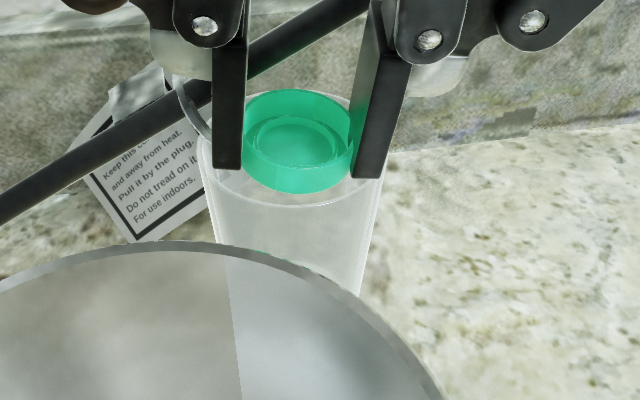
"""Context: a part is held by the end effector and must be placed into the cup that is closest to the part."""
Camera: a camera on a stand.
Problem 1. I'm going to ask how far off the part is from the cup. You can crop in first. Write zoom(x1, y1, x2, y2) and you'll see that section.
zoom(140, 0, 500, 360)
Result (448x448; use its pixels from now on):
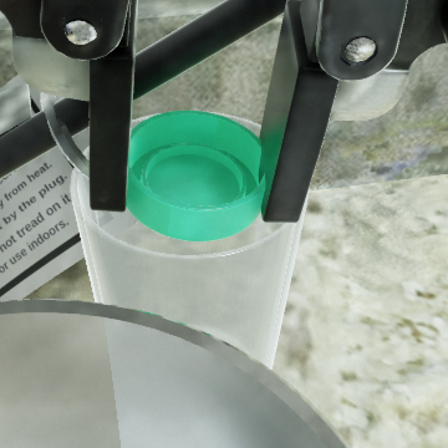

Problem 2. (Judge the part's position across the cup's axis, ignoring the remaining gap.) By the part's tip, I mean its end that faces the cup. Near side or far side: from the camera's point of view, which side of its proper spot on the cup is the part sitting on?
Near side

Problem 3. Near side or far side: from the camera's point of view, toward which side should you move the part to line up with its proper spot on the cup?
Far side

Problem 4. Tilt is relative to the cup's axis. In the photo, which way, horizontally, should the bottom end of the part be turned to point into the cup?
Right

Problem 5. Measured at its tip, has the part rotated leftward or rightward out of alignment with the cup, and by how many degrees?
Leftward, 6°

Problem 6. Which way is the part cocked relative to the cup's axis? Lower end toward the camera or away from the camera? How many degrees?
away, 4°

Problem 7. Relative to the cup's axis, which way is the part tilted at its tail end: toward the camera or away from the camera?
toward

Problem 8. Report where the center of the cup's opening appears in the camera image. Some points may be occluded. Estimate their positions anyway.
[190, 176]

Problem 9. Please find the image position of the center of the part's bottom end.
[192, 190]

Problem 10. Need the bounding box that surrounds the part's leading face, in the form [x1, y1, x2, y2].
[119, 143, 264, 244]

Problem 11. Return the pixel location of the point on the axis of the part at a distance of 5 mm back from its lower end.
[195, 172]

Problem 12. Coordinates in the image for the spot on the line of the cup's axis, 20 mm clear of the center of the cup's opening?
[190, 98]

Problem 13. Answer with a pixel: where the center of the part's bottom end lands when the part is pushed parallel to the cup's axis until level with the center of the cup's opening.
[192, 207]
